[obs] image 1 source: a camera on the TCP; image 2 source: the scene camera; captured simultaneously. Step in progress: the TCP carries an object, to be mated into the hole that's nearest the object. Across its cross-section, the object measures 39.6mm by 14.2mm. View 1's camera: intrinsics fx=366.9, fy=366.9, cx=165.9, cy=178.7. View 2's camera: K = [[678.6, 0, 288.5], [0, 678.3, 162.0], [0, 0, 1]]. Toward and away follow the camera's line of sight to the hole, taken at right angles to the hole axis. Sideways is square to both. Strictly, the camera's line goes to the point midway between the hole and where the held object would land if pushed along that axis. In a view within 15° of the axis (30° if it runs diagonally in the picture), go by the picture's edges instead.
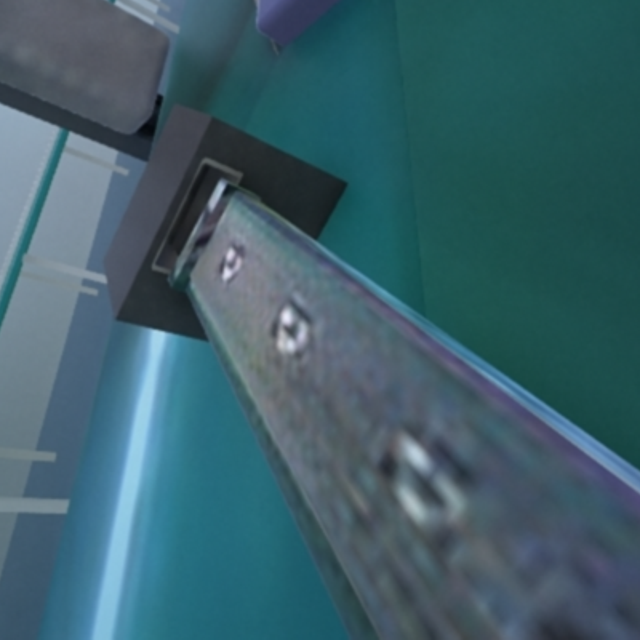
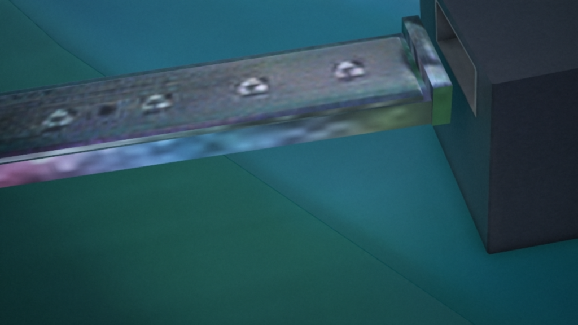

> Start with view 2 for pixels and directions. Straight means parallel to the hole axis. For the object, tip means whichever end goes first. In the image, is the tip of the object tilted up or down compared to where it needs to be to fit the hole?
down
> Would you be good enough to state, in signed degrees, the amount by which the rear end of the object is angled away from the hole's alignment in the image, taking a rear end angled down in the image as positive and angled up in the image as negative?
-2°
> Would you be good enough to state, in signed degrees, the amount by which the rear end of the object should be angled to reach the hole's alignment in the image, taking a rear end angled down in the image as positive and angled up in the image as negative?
+2°
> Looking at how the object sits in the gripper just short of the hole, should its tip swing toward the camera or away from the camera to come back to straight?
Its tip should swing 2° toward the camera.
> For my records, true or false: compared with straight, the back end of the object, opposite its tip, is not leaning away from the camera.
True
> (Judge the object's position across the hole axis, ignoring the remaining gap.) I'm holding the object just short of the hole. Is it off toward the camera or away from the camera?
It's off away from the camera.
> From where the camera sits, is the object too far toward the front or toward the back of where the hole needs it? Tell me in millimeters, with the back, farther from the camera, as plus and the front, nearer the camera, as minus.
+3.7 mm
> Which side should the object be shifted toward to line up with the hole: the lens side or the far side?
the lens side
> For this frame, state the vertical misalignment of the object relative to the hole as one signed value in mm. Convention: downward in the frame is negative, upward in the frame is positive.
-2.4 mm
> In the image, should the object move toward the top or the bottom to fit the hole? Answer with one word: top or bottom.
top
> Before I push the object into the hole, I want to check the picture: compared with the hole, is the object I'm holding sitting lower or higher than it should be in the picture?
lower
